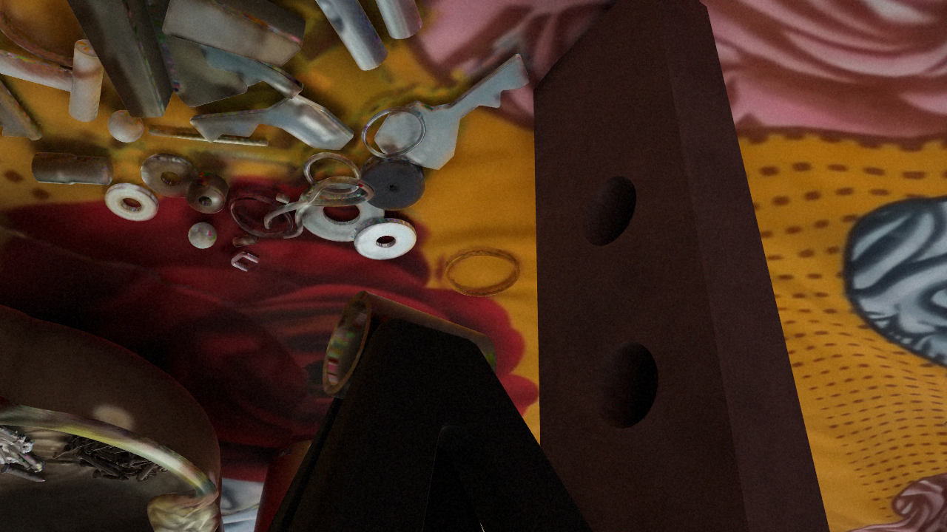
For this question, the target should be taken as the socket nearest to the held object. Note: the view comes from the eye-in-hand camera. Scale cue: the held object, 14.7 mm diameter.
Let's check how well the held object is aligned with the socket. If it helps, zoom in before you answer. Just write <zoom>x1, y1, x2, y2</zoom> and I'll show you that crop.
<zoom>260, 72, 720, 532</zoom>
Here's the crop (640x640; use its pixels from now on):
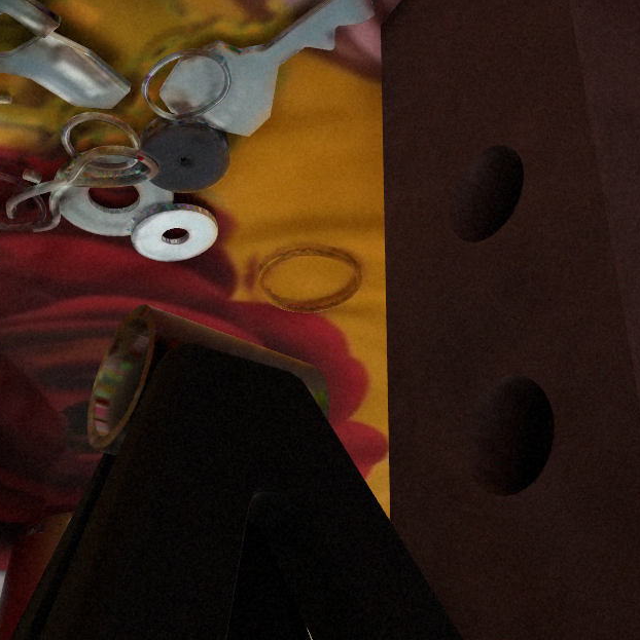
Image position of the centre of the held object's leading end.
x=289, y=429
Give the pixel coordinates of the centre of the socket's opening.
x=506, y=434
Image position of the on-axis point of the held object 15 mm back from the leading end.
x=165, y=390
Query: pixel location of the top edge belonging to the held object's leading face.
x=309, y=364
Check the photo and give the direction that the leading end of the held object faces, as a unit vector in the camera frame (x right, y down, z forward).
[0.82, 0.35, 0.45]
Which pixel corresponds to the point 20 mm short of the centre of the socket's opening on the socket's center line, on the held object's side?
x=386, y=400
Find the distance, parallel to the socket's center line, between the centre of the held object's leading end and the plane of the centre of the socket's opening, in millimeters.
34.0 mm
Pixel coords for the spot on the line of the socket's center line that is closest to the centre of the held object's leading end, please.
x=289, y=373
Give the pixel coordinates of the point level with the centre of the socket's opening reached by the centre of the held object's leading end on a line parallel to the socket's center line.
x=514, y=484
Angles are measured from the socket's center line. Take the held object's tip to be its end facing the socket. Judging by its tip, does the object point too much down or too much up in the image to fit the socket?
down
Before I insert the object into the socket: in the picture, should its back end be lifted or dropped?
Dropped
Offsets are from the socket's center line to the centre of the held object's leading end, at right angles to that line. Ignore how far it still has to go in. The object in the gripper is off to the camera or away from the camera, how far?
To the camera, 3.2 mm.
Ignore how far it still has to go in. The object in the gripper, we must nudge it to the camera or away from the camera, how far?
Away from the camera, 3.2 mm.
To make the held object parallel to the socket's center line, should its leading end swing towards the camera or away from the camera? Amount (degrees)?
0°
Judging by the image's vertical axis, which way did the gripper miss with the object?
Down
